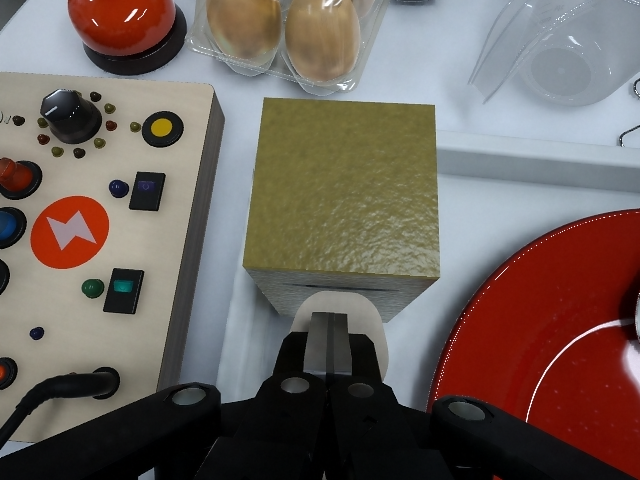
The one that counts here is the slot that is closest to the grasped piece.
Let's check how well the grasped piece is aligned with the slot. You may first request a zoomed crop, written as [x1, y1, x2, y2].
[260, 200, 440, 380]
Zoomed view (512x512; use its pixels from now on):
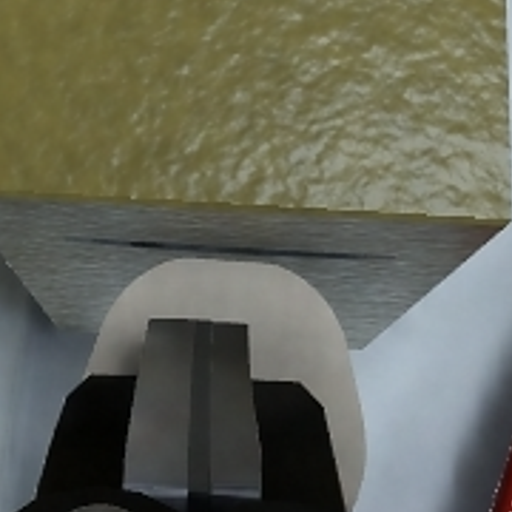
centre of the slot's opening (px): (228, 250)
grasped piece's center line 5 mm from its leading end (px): (225, 305)
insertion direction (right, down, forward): [0.06, -0.95, 0.32]
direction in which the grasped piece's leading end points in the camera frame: [0.07, -0.94, 0.32]
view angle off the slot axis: 78.2 deg
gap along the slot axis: 0.0025 m
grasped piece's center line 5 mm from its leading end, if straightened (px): (225, 305)
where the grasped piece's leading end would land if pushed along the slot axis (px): (228, 239)
